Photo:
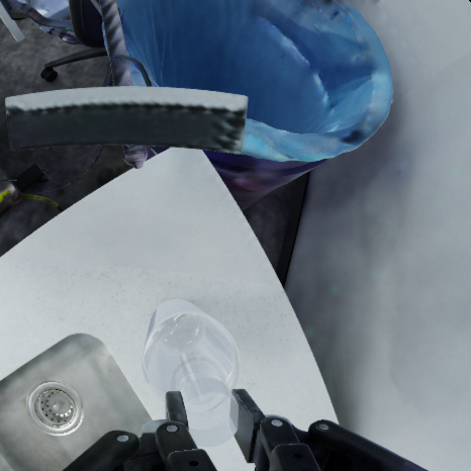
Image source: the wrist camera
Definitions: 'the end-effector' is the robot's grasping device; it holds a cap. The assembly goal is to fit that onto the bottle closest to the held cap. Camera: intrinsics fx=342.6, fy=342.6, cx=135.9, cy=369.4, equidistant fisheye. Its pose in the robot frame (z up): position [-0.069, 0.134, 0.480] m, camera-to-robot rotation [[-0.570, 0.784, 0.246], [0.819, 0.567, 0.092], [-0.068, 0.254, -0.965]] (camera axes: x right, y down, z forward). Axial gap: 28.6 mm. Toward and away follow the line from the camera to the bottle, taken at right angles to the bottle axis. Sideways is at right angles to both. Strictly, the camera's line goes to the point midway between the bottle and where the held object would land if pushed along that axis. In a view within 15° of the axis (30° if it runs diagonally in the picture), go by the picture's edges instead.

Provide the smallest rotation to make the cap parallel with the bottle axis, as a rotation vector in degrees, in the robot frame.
[5, -3, 0]

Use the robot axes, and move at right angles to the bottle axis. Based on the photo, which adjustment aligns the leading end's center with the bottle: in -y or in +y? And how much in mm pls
-y, 1 mm

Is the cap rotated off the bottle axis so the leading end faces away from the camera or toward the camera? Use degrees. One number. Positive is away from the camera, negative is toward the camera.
-6

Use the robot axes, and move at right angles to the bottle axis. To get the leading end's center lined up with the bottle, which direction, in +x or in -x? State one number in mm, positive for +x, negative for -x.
-1

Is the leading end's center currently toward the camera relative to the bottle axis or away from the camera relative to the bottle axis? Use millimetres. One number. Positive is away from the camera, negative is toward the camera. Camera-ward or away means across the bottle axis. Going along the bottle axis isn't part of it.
+2

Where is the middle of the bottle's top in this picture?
(198, 384)

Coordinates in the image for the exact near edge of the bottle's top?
(189, 358)

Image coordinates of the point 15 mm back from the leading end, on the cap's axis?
(209, 418)

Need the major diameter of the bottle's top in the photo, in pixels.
56 px

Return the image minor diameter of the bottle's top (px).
53 px

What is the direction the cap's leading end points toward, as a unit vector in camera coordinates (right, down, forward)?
[0.02, -0.35, 0.94]

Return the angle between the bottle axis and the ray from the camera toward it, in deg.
18°

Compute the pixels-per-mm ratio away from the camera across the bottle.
1.6

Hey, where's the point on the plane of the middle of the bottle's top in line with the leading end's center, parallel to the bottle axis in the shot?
(198, 387)

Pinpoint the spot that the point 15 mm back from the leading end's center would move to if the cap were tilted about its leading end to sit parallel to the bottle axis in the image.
(208, 415)

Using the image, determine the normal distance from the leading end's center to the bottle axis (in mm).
2 mm
